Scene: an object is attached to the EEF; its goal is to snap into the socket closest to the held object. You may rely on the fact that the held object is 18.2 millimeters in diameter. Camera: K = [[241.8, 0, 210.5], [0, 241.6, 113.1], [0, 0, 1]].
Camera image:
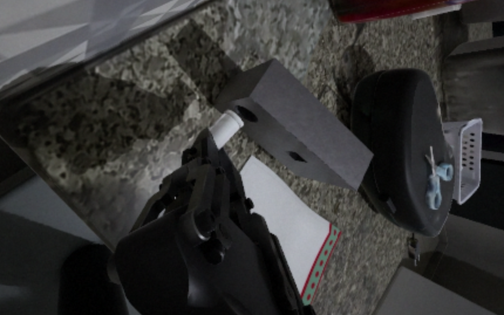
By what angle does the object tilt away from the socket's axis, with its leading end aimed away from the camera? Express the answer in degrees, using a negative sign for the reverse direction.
-2.7
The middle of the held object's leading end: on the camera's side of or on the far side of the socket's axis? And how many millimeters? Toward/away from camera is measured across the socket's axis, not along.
Unclear from this view: somewhere between 9 mm to the camera's side and 3 mm to the far side. A closer look or another angle would help.
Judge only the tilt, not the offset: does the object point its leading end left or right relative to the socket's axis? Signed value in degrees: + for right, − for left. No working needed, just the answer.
9.7
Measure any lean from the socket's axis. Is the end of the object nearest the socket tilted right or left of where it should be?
right
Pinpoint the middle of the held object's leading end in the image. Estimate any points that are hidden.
[235, 117]
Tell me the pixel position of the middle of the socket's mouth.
[245, 113]
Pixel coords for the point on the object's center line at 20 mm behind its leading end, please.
[218, 134]
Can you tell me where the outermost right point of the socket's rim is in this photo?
[257, 121]
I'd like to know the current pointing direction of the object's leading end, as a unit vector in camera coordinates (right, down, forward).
[0.69, -0.70, 0.20]
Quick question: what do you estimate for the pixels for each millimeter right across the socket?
1.2
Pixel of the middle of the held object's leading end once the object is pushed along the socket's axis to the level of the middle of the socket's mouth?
[240, 109]
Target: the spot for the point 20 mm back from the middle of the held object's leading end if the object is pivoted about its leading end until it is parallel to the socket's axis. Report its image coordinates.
[221, 137]
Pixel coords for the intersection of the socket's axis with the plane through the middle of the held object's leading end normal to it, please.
[240, 121]
